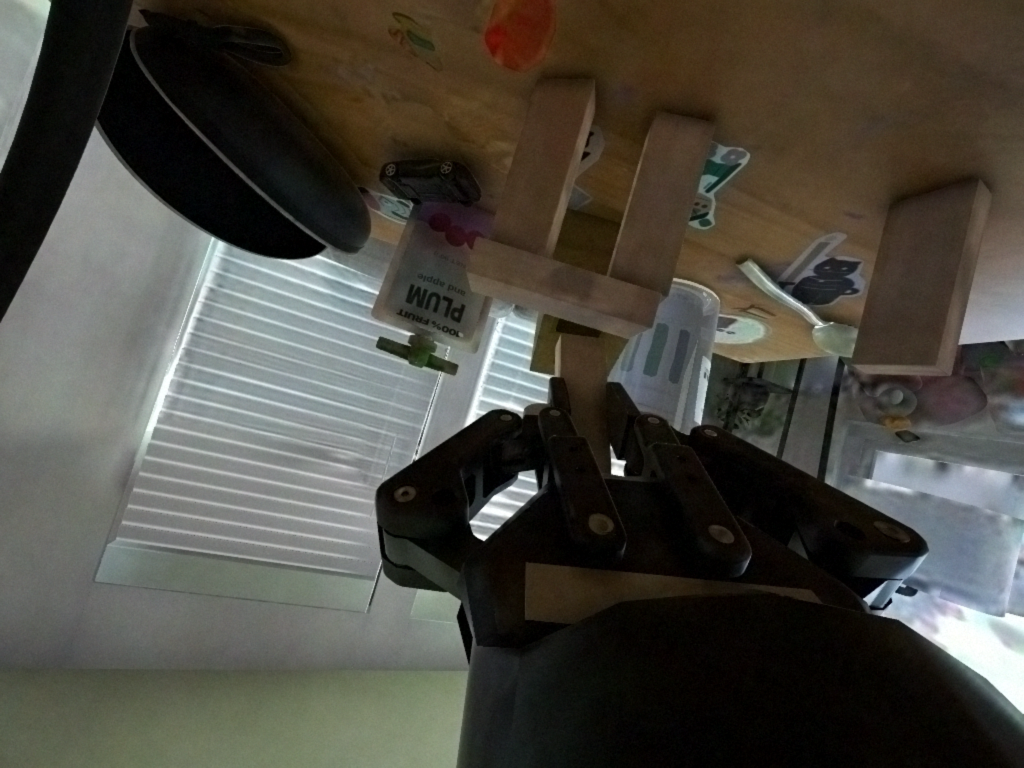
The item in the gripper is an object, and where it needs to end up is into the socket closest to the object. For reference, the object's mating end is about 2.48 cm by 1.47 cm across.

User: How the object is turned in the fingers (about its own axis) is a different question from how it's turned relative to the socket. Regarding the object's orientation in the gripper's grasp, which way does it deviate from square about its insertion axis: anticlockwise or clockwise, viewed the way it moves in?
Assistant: Clockwise

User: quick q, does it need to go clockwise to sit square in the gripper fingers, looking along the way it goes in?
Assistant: no

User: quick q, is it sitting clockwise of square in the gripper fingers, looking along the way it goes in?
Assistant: yes

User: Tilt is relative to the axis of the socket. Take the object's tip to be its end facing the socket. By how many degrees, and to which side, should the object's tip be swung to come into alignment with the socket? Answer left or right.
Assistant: 2 degrees, right

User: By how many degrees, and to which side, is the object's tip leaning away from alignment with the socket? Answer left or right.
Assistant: 2 degrees, left

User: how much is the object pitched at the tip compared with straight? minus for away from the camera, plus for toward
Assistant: +11°

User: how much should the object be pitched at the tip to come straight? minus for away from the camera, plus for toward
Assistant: -11°

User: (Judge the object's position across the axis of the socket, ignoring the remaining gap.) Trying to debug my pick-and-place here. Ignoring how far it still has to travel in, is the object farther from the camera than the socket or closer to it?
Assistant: Closer

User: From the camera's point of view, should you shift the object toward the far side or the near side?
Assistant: The far side

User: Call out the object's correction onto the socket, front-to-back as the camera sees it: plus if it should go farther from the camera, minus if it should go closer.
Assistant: +4 mm
